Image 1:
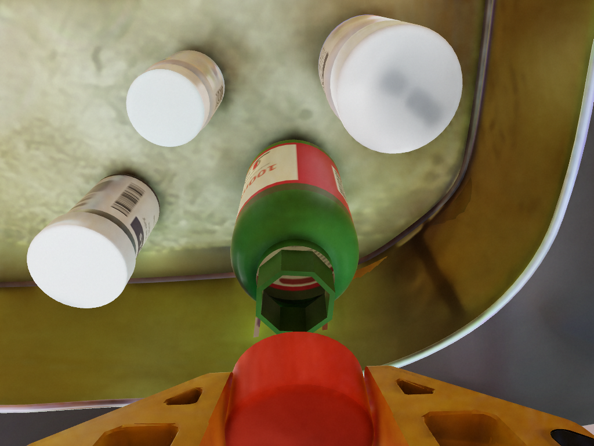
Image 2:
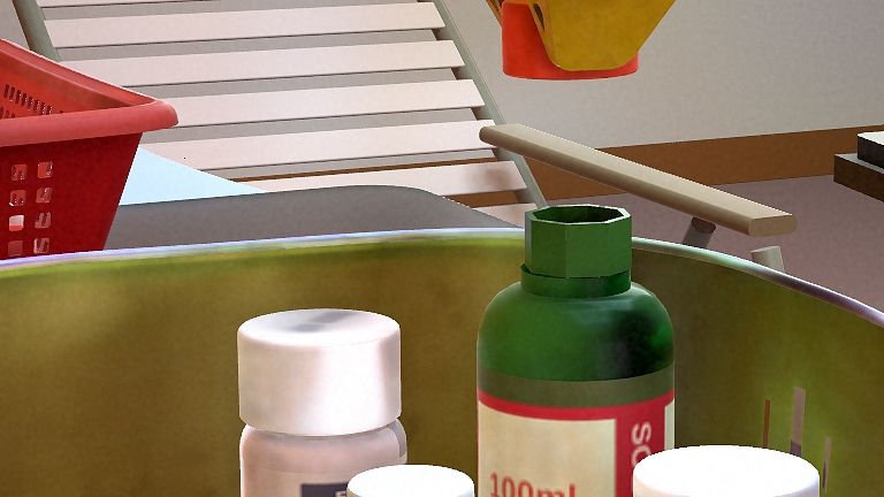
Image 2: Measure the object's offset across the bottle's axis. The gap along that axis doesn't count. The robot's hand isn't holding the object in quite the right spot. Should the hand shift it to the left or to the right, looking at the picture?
It should shift it to the right.
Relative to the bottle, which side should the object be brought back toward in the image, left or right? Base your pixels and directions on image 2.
Right
